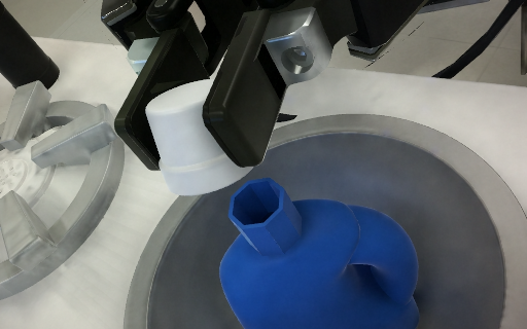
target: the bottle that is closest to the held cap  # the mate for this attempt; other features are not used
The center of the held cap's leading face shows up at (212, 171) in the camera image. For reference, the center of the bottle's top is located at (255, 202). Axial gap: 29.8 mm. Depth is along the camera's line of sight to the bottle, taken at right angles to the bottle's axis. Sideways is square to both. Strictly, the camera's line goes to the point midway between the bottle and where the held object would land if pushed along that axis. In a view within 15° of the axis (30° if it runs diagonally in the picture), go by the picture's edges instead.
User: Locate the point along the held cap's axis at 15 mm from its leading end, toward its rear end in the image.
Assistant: (194, 122)
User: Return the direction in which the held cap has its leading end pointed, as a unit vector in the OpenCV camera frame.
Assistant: [0.28, 0.87, 0.41]
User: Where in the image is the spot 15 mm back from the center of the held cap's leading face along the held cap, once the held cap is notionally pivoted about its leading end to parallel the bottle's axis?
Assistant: (187, 137)
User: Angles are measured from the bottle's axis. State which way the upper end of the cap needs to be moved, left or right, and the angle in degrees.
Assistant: Left, 14 degrees
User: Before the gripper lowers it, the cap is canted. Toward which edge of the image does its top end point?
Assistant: Right
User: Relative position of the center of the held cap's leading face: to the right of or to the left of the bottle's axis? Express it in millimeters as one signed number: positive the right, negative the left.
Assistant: -5
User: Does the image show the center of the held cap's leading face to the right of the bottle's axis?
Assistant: no
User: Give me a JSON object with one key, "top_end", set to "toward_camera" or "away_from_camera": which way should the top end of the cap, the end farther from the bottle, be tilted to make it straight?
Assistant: {"top_end": "toward_camera"}
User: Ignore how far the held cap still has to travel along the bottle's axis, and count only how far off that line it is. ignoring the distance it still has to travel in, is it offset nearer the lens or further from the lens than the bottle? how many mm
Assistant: nearer the lens, 8 mm
